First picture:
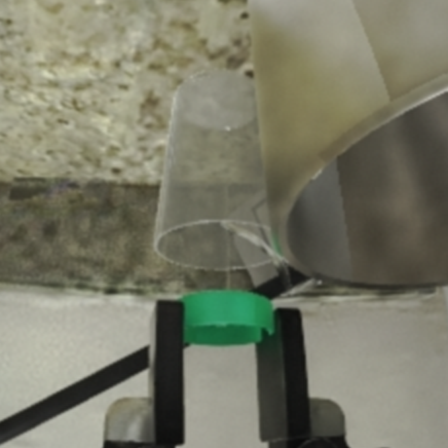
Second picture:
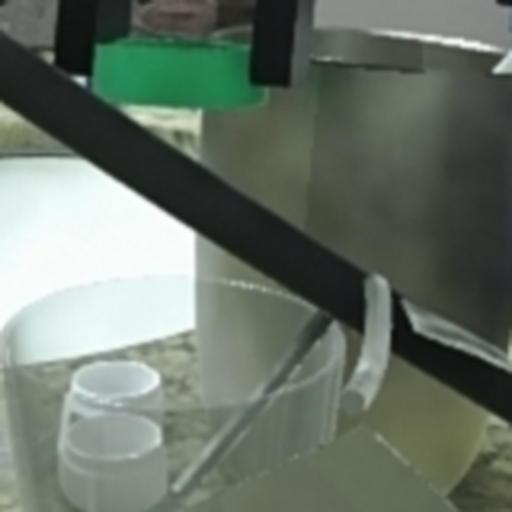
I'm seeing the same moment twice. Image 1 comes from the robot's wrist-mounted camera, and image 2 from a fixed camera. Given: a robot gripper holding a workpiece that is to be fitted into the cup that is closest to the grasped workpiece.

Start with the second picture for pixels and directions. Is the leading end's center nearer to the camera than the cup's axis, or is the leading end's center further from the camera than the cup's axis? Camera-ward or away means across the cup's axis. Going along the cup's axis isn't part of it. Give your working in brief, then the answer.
The second picture: leading end at x=179, y=99, cup at x=172, y=331
The first picture: leading end at x=222, y=305, cup at x=221, y=248
Let g be the gap along the axis, d the offset away from the second picture's camera, and s the offset to the right in the second picture
s ≈ -0.3 mm
In the second picture it looks 39.4 mm out along the axis: 0.93 g + 0.37 d = 39.4
In the first picture it looks 16.8 mm out along the axis: 0.93 g - 0.36 d + 0.01 s = 16.8
Solving: g = 30.1 mm, d = 31.0 mm
Final answer: Further

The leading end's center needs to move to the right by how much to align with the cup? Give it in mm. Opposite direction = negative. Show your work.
Leading end at x=179, y=99, cup at x=172, y=331
Gap along the axis ≈ 30.0 mm
Pushed straight in, it lands at x=172, y=266
Its miss has a component of 1.5 px to the left
Scale that way ≈ 6.04 px/mm
Offset = 1.5 / 6.04 = 0.2 mm
Final answer: 0.2

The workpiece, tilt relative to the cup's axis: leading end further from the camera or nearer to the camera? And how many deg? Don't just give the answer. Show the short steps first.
If it were straight, the workpiece would be seen about 81° from end-on
It's seen about 84° from end-on
Its rear end leans 84 - 81 = 3° further from the camera, so its leading end points nearer to the camera
Final answer: Nearer, 3 degrees
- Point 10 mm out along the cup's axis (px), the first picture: x=221, y=273
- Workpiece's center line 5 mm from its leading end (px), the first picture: x=222, y=321
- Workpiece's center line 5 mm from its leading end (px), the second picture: x=181, y=70
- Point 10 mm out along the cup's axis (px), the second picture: x=173, y=268
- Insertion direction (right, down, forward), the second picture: [-0.13, 0.91, 0.40]
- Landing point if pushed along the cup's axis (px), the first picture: x=221, y=214
